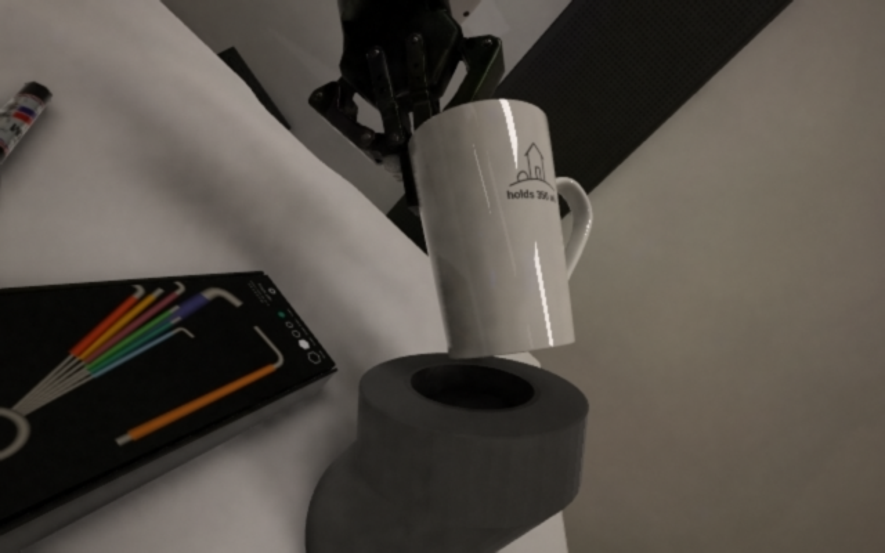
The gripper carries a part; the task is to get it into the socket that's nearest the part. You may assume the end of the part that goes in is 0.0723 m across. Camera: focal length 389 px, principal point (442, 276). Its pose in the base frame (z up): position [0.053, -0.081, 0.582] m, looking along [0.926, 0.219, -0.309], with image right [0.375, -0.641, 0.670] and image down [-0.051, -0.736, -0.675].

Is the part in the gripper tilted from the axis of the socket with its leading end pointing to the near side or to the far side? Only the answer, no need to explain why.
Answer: near side
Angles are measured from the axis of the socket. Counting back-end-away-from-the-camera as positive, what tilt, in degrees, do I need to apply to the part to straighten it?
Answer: -12 degrees
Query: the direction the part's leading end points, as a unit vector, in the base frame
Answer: [-0.14, -0.84, -0.52]
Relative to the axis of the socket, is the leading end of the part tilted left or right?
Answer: right
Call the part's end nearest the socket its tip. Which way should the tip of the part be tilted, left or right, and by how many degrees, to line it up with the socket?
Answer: Left, 13 degrees
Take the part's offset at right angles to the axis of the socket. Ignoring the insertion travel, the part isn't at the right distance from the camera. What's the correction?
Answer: Move it farther from the camera.
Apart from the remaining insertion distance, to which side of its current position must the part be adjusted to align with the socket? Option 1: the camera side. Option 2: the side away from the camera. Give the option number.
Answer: 2
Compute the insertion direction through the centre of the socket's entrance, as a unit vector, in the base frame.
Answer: [0.00, -0.67, -0.74]
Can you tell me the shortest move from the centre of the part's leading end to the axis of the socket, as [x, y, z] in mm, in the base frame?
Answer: [3.0, 16.3, -14.8]
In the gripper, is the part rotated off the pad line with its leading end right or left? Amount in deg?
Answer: left, 1 degree
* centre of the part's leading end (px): (510, 349)
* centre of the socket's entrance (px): (471, 383)
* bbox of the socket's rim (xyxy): [410, 364, 534, 409]
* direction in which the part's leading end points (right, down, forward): [0.14, 0.98, -0.15]
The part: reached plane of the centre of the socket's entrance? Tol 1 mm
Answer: no
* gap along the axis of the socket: 25 mm
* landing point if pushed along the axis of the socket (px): (507, 392)
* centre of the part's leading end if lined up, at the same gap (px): (474, 342)
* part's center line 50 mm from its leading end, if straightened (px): (517, 260)
